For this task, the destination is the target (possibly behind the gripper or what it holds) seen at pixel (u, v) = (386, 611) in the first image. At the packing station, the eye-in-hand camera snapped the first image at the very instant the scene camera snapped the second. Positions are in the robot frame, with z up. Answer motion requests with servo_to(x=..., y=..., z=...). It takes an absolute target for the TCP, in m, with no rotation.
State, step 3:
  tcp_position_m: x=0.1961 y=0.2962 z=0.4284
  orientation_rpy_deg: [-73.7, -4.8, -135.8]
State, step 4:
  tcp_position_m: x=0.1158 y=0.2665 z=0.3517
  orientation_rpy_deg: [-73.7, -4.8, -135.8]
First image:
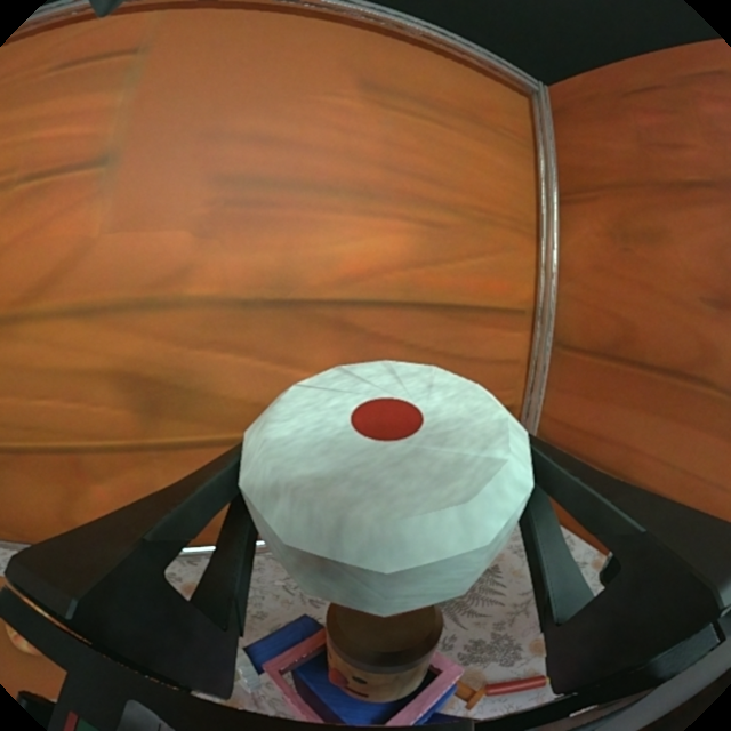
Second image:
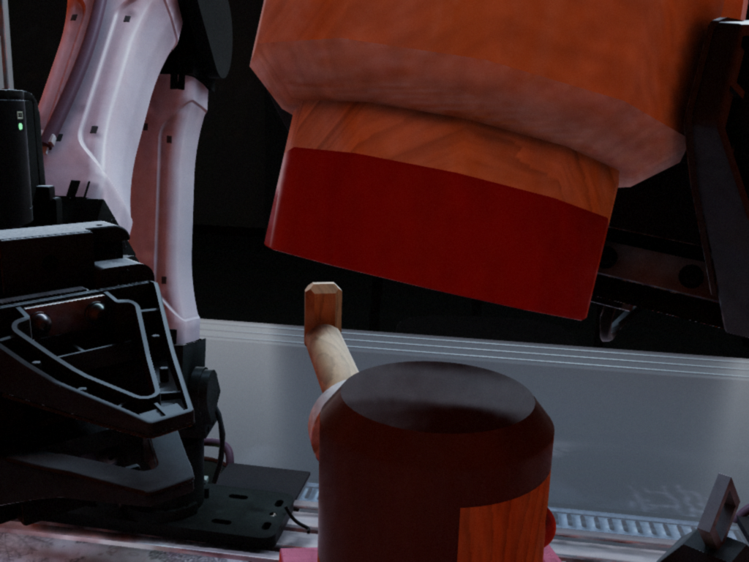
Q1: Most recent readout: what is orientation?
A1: [-73.7, -4.8, -135.8]
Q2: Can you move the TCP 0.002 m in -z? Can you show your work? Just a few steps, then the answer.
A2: Now at x=0.1158 y=0.2665 z=0.3517
Move by x=0.0000 y=0.0000 z=-0.0020
x: 0.1158 + 0.0000 = 0.1158
y: 0.2665 + 0.0000 = 0.2665
z: 0.3517 - 0.0020 = 0.3497
=> servo_to(x=0.1158, y=0.2665, z=0.3497)
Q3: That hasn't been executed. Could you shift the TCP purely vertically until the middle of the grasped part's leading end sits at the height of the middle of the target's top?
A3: servo_to(x=0.1158, y=0.2665, z=0.3266)
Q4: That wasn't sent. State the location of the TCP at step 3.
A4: x=0.1961 y=0.2962 z=0.4284
